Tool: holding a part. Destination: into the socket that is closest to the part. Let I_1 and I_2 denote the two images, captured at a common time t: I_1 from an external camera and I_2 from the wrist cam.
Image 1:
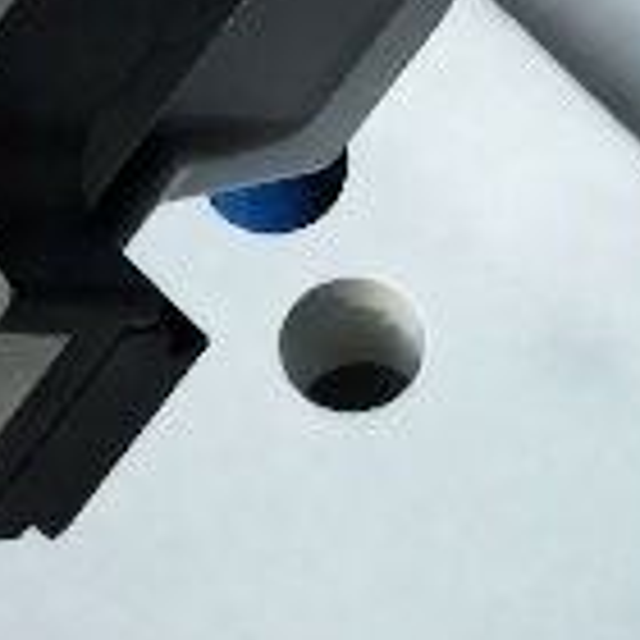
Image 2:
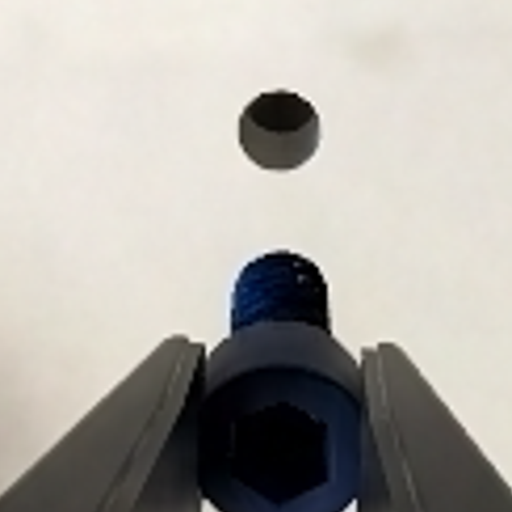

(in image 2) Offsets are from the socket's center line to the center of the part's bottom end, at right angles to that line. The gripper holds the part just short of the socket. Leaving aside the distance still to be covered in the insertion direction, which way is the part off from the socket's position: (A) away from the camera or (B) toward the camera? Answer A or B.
A
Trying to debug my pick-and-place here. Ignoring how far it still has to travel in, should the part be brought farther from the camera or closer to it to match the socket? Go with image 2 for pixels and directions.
Closer
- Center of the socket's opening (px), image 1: x=352, y=343
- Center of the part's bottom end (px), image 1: x=274, y=168
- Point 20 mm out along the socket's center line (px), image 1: x=337, y=212
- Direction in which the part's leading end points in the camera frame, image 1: [0.02, 0.40, 0.92]
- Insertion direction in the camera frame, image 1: [0.03, 0.40, 0.92]
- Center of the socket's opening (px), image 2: x=279, y=131
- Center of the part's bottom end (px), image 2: x=280, y=293
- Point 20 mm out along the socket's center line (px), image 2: x=277, y=192
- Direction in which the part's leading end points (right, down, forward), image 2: [0.02, -0.21, 0.98]
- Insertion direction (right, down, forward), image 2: [0.03, -0.22, 0.98]
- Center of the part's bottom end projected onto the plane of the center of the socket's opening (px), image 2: x=283, y=170
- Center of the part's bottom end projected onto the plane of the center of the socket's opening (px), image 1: x=307, y=395
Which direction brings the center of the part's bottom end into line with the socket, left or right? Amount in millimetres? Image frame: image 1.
Right, 3.2 mm
